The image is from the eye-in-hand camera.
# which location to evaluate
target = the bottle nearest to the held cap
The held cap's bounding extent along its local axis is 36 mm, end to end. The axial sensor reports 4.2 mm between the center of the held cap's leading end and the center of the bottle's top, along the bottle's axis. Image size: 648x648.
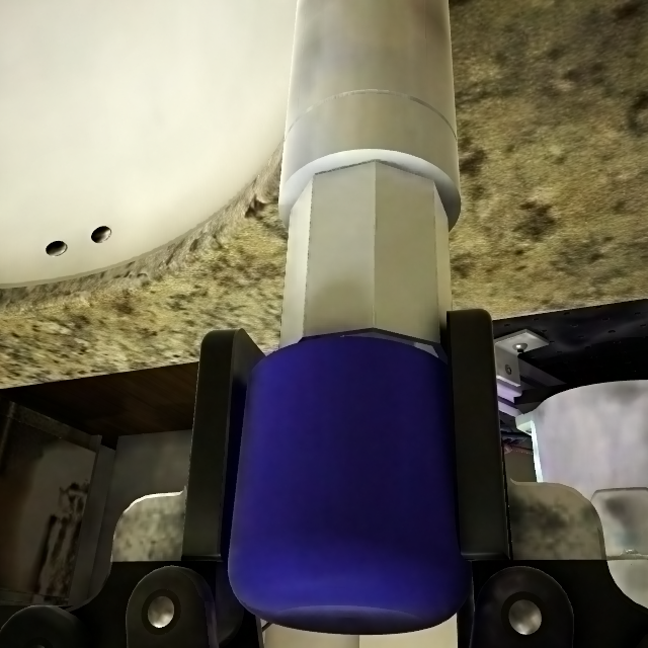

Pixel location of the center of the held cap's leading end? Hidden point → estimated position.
x=352, y=393
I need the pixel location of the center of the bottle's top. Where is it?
x=366, y=367
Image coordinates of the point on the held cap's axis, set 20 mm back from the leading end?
x=350, y=508
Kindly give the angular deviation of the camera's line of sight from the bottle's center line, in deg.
67
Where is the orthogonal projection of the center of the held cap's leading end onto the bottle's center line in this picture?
x=365, y=390
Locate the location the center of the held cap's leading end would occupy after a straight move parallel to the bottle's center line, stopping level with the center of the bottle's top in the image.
x=353, y=370
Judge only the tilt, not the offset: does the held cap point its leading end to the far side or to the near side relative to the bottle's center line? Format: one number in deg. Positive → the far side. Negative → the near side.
7
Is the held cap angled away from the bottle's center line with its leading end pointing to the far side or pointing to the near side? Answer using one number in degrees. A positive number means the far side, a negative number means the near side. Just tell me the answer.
7
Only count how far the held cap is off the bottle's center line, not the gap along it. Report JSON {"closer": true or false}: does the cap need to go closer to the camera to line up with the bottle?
{"closer": true}
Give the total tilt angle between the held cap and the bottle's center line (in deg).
7
